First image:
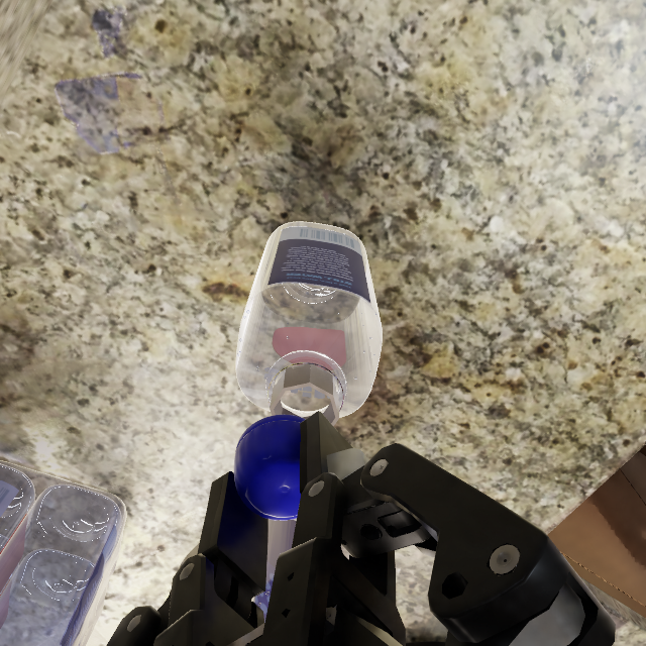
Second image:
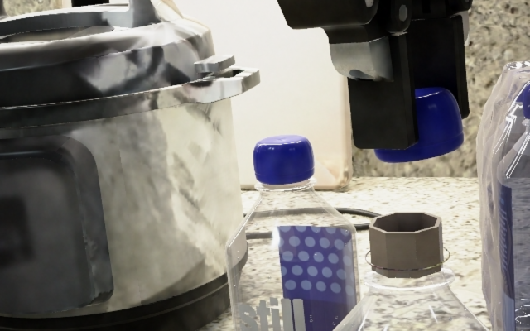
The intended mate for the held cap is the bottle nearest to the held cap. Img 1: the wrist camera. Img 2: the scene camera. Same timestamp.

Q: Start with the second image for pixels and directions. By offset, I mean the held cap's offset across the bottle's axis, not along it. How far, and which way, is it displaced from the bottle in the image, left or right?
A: 7 mm right

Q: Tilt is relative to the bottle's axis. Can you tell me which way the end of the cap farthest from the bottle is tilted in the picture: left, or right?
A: Left

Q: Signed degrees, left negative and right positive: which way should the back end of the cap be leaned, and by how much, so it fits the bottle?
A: +7°

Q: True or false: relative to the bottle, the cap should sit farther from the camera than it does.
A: False

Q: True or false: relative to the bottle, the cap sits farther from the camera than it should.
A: True

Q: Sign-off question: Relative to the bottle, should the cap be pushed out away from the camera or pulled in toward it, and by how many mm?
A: In toward the camera, 2 mm

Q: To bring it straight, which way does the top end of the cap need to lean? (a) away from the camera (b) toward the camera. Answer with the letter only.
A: b

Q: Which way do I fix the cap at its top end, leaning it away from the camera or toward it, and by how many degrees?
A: Toward the camera, 2°

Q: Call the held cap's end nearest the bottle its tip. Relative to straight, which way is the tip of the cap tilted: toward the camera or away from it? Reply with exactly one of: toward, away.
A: toward
